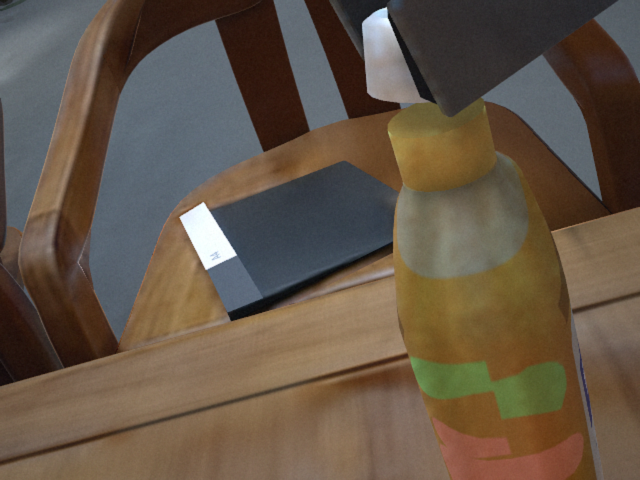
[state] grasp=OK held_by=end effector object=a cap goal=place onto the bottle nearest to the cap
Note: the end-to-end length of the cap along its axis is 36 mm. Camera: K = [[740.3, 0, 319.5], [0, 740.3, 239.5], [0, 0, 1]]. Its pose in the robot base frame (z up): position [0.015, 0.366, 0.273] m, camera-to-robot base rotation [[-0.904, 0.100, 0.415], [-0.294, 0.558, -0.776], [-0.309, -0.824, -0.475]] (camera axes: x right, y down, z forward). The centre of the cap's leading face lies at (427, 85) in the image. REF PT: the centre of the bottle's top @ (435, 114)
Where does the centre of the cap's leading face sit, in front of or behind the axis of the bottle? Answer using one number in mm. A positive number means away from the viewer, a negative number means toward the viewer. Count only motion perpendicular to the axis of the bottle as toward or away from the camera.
6
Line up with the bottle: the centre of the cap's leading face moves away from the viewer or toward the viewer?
toward
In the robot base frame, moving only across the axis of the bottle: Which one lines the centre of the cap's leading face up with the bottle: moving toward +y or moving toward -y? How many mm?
+y, 5 mm
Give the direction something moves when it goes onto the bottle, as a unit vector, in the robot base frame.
[0.00, 0.00, -1.00]
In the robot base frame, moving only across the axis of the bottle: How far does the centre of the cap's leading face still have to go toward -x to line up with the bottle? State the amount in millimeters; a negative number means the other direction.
1
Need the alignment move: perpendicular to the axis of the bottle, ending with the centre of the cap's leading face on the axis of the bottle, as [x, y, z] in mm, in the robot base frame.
[-1.5, 5.4, 0.0]
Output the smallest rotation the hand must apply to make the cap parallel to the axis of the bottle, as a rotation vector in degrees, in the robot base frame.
[-8, 10, 0]
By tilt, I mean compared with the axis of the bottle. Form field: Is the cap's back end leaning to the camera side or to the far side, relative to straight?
The back end leans 5° to the far side.
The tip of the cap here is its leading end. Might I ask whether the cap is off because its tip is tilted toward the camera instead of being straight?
Yes
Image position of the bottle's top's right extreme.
(484, 100)
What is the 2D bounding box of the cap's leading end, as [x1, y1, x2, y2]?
[367, 71, 489, 102]
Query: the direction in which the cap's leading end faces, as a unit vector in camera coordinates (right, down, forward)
[0.10, 0.90, 0.43]
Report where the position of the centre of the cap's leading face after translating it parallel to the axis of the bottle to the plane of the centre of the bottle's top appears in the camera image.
(433, 106)
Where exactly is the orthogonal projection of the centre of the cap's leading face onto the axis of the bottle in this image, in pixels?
(429, 93)
